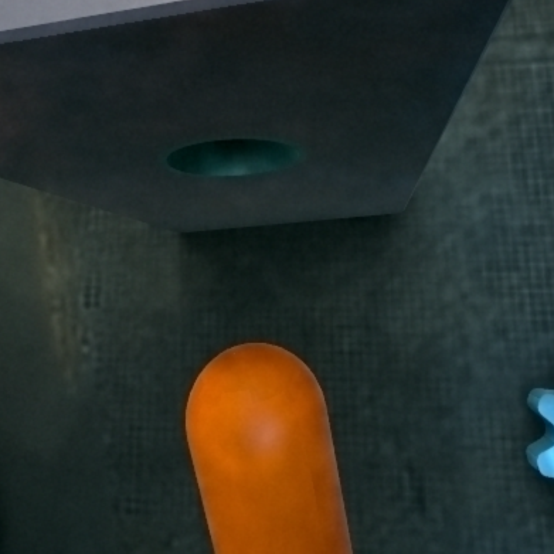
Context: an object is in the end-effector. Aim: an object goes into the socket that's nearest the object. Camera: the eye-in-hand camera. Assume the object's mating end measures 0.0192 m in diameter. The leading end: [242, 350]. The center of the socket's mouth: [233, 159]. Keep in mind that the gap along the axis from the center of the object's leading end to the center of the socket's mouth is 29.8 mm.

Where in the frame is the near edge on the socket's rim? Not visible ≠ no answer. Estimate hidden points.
[232, 139]
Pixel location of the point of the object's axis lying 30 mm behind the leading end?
[282, 543]
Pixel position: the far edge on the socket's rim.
[234, 175]
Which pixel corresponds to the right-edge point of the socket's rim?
[299, 156]
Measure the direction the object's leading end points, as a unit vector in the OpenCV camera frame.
[-0.18, -0.96, -0.20]
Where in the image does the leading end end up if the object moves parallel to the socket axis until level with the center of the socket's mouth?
[230, 130]
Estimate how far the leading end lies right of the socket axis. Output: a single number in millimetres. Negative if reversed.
0
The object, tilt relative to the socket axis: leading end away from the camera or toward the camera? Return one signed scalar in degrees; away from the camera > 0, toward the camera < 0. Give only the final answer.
-20
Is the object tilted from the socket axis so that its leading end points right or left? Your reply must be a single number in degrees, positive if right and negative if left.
-8
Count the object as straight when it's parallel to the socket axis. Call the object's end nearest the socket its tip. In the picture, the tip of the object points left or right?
left
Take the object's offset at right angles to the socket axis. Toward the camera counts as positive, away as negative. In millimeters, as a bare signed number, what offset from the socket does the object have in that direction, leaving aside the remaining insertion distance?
16
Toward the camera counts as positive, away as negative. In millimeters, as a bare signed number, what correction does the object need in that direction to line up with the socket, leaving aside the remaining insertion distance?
-16
